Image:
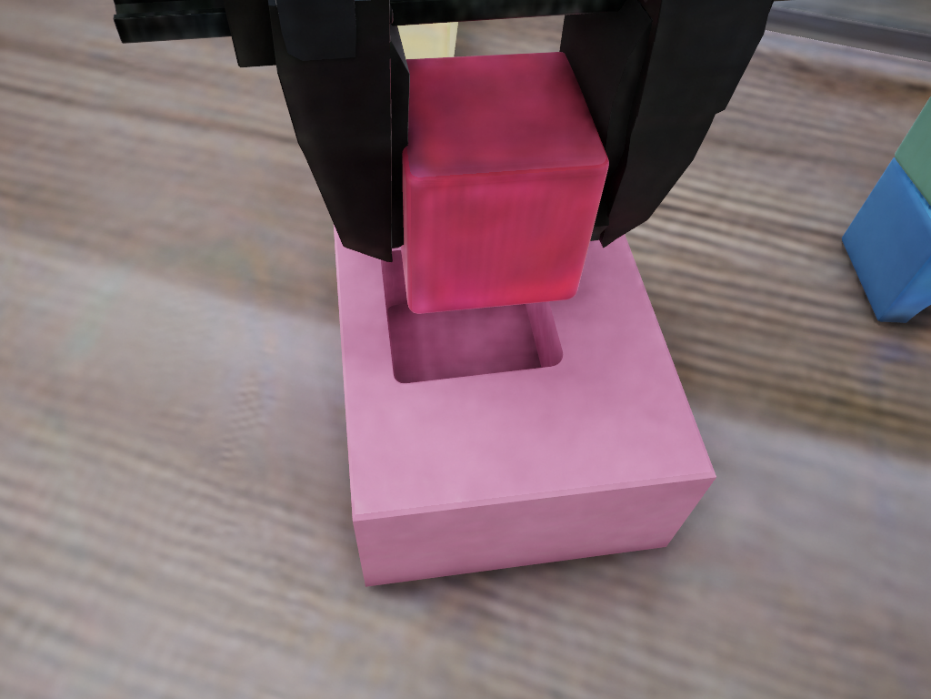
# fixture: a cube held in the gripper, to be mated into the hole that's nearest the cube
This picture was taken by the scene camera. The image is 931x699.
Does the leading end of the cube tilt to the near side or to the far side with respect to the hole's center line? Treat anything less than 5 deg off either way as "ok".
ok
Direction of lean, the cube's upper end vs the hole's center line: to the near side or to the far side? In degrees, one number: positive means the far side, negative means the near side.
1
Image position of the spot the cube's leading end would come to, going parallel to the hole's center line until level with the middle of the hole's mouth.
(477, 294)
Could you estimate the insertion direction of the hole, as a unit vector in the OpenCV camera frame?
[-0.05, 0.58, 0.81]
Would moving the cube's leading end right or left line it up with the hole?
Left
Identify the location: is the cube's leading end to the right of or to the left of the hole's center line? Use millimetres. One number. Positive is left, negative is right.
-1.6
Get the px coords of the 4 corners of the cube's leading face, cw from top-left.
(394, 195), (544, 186), (580, 304), (408, 317)
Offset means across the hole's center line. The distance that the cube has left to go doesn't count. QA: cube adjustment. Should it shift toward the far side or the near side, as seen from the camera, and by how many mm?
Near side, 2.9 mm
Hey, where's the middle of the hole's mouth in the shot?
(468, 305)
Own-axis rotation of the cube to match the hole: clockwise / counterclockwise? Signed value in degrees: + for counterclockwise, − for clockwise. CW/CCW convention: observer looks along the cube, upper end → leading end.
1
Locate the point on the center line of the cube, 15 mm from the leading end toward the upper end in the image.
(487, 182)
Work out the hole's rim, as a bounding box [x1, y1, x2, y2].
[379, 238, 567, 384]
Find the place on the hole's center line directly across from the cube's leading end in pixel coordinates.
(472, 258)
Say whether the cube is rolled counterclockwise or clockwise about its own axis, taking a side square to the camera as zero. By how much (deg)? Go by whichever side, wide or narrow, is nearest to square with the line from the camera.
12 deg counterclockwise
